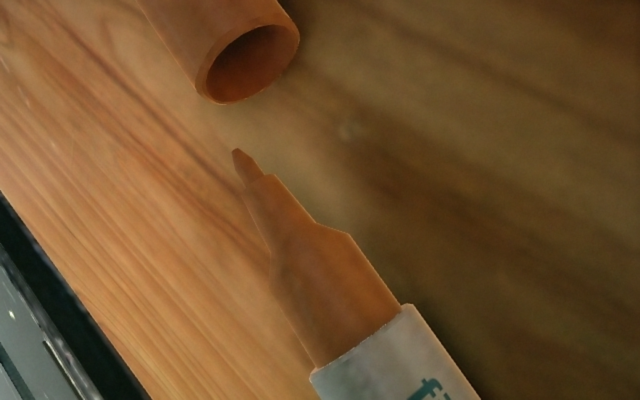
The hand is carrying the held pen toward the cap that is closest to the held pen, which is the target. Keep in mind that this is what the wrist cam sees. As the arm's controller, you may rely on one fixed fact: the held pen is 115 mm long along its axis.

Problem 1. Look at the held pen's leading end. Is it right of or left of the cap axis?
left
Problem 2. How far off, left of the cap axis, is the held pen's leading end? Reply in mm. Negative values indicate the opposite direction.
+6.8
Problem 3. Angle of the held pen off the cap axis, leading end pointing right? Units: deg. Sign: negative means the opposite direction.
+0.3
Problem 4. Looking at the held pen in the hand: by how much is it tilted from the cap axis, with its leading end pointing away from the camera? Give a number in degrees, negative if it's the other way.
+1.2
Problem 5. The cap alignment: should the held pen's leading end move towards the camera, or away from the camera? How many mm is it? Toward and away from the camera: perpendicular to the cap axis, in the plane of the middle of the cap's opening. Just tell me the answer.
4.1 mm towards
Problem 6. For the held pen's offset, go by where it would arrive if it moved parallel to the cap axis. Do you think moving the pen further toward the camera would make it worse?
No
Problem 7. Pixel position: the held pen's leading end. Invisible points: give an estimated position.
[235, 150]
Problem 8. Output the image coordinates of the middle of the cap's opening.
[251, 65]
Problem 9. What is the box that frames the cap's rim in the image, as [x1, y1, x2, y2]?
[205, 24, 294, 101]
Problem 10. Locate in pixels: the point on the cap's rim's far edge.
[263, 88]
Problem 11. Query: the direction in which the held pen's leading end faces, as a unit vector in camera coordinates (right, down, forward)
[-0.56, -0.80, 0.23]
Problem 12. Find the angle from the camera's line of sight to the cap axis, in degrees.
59.2
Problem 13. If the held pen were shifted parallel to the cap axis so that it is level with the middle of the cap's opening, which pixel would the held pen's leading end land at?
[212, 116]
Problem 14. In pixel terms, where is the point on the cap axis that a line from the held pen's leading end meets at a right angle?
[277, 101]
